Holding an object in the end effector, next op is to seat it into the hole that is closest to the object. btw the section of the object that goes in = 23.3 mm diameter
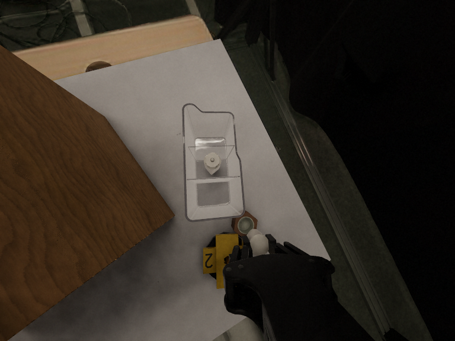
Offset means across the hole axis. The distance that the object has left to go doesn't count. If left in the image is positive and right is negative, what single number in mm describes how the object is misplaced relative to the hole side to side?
-7.5 mm
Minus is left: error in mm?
7.5 mm
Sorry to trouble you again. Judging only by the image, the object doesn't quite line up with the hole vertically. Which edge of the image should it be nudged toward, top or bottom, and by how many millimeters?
Top, 12.6 mm
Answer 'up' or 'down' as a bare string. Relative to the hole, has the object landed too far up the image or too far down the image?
down
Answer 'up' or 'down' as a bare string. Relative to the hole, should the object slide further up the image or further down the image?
up
